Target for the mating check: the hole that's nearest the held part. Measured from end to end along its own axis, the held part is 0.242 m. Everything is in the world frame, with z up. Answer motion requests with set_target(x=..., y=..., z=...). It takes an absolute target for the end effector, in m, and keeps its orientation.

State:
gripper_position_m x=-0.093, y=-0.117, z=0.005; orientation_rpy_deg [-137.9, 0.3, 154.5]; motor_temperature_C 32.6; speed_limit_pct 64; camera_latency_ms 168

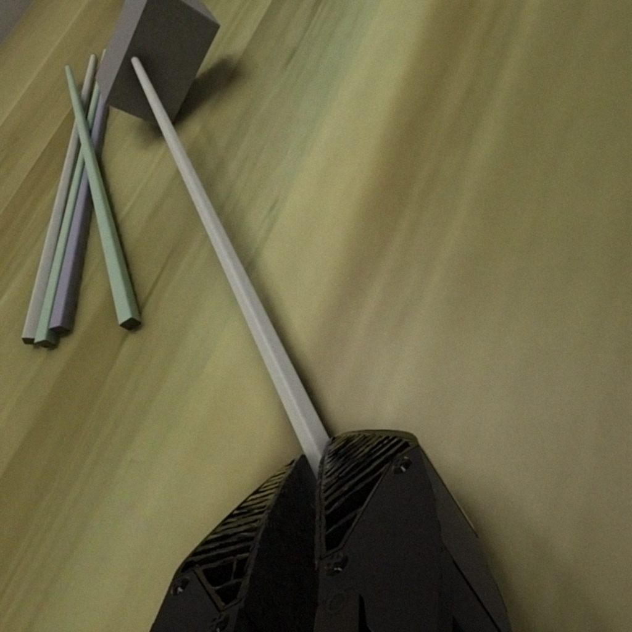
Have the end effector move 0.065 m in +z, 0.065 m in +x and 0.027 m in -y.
set_target(x=-0.028, y=-0.144, z=0.070)
